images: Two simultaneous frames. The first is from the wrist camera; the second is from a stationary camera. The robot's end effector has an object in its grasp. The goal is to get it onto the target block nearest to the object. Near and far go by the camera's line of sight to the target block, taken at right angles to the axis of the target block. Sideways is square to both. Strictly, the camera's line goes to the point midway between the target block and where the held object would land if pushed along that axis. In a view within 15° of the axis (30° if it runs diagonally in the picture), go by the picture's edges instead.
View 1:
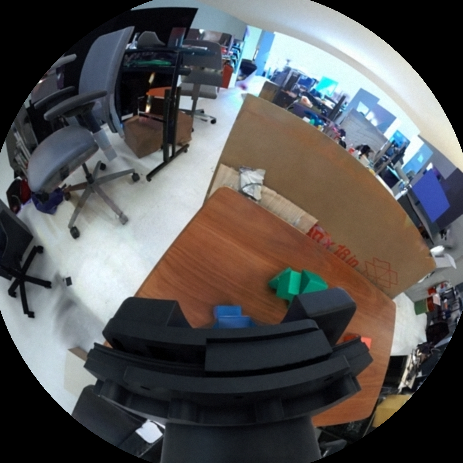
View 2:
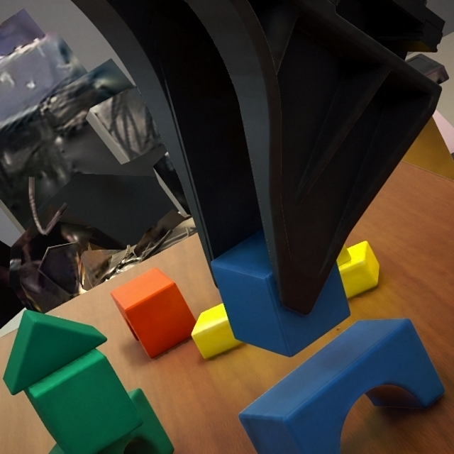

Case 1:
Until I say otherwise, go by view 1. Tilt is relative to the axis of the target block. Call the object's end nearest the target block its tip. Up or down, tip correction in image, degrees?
Down 7°

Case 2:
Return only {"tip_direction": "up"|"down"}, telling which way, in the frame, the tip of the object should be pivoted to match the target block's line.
{"tip_direction": "down"}

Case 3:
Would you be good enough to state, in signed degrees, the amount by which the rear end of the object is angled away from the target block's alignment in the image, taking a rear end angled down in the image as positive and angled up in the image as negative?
+7°

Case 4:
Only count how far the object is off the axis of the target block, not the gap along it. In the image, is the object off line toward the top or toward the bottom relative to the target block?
Toward the top

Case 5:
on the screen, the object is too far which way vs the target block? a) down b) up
b

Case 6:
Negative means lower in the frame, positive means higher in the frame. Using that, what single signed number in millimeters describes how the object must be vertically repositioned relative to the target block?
-3.7 mm

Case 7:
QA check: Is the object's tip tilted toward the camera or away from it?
The tip is tilted 14° away from the camera.
